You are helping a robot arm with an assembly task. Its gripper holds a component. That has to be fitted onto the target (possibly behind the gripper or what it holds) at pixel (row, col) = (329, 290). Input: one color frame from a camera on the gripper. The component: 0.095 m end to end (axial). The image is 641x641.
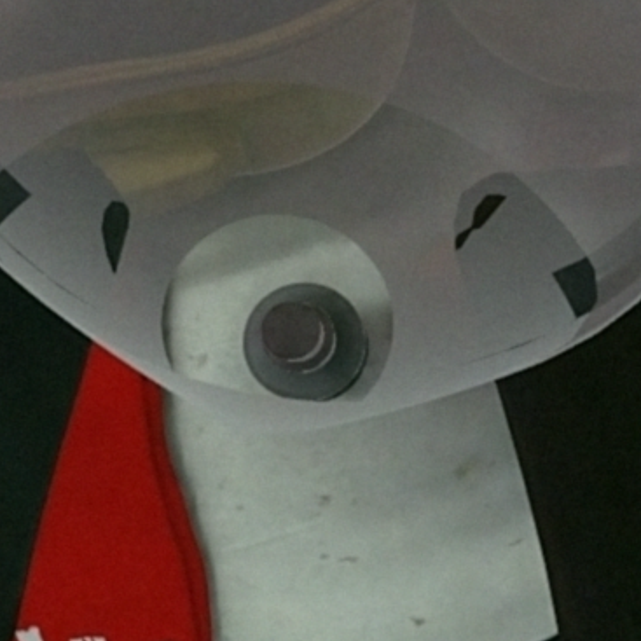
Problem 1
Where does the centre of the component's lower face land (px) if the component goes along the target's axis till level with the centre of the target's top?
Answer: [290, 330]
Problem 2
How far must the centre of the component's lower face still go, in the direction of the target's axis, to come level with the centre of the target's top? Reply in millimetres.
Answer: Hard to tell from nearly end-on: about 15 to 30 mm. A look from the side would settle it.
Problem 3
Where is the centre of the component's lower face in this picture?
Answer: [278, 319]
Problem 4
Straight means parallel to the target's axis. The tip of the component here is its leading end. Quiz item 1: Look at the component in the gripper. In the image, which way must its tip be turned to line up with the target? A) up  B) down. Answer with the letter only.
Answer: A
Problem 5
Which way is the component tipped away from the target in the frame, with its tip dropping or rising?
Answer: dropping
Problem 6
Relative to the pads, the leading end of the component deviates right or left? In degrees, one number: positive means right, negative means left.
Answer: -1
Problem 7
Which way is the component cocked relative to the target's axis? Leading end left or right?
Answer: left
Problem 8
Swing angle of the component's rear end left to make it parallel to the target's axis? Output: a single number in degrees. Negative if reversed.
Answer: +10
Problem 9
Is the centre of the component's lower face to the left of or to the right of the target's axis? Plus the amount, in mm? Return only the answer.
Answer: 0 mm
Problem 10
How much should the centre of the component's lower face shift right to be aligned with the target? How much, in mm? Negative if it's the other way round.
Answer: 0
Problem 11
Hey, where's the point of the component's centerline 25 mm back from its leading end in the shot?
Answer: [283, 284]
